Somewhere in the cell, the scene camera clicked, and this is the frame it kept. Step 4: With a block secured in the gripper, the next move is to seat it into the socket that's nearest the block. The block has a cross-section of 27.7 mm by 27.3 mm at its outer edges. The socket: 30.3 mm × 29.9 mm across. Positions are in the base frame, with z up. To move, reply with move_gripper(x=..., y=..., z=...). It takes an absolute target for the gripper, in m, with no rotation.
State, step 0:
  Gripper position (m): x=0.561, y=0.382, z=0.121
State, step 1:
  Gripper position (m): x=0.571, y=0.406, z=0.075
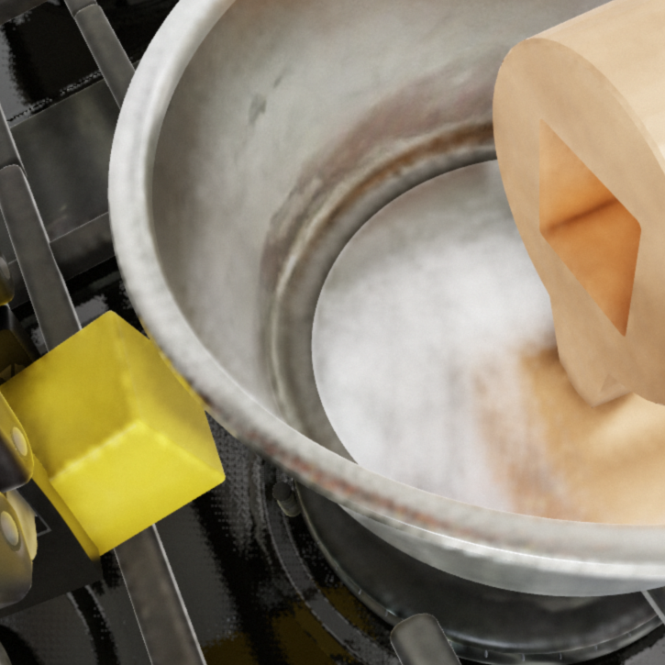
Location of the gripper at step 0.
x=0.561, y=0.382, z=0.121
